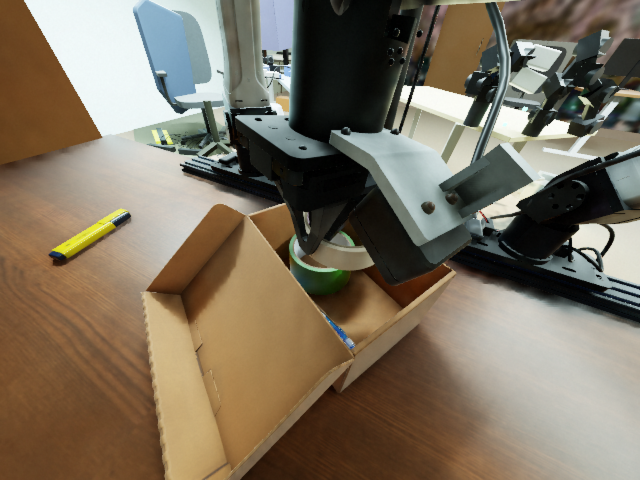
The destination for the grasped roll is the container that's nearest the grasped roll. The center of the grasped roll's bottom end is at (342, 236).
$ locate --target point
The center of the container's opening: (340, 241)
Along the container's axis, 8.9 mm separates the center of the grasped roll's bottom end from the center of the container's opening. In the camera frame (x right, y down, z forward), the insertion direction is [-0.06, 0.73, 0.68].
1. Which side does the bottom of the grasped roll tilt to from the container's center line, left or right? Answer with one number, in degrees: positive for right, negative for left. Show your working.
Bottom at (342, 236)
10 mm back along its center line: (344, 229)
If it were straight, that would be at (344, 229)
The difference has a component of 0.2 px right
At about 0.99 px/mm, that's 0.2 / 0.99 = 0.2 mm
Its top leans asin(0.2 / 10) = 1° that way, so its bottom points left
Answer: -1
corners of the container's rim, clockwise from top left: (248, 216), (335, 189), (451, 272), (350, 351)
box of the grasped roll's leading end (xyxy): [299, 210, 386, 270]
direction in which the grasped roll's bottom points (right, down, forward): [-0.08, 0.72, 0.69]
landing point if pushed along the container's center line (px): (341, 242)
